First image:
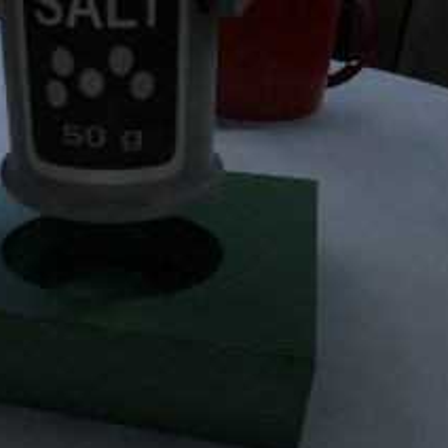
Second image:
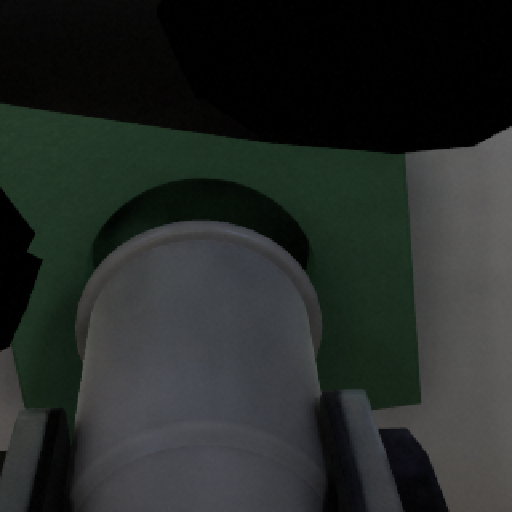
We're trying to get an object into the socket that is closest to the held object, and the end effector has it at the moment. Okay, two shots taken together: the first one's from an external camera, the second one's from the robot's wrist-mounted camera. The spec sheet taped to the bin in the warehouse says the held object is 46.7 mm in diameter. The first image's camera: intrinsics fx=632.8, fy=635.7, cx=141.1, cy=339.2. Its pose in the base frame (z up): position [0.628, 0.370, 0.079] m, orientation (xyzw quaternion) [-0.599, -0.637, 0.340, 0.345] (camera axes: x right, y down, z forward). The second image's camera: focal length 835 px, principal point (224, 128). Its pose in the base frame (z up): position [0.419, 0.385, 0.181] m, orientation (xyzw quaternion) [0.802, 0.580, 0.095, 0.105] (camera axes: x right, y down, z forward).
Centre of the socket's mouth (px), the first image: (113, 246)
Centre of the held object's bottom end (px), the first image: (112, 177)
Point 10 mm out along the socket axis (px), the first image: (113, 203)
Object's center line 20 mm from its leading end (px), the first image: (110, 78)
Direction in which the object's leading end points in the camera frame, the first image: [-0.01, 0.80, 0.60]
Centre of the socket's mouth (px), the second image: (201, 289)
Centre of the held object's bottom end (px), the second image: (199, 324)
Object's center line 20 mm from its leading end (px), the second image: (200, 391)
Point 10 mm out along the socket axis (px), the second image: (201, 312)
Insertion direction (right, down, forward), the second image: [-0.03, -0.28, 0.96]
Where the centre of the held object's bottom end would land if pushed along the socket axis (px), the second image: (199, 287)
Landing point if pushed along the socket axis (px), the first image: (112, 244)

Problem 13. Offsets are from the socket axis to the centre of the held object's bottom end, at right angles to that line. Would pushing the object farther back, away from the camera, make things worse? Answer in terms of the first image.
Yes

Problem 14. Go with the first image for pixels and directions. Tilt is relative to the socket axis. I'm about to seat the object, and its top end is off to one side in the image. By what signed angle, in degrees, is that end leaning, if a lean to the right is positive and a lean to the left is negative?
-1.7°

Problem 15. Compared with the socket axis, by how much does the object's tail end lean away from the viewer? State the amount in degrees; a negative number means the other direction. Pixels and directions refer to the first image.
-4.5

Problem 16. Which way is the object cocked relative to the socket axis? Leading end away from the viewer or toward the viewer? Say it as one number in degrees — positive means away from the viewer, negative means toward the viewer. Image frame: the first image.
4.5
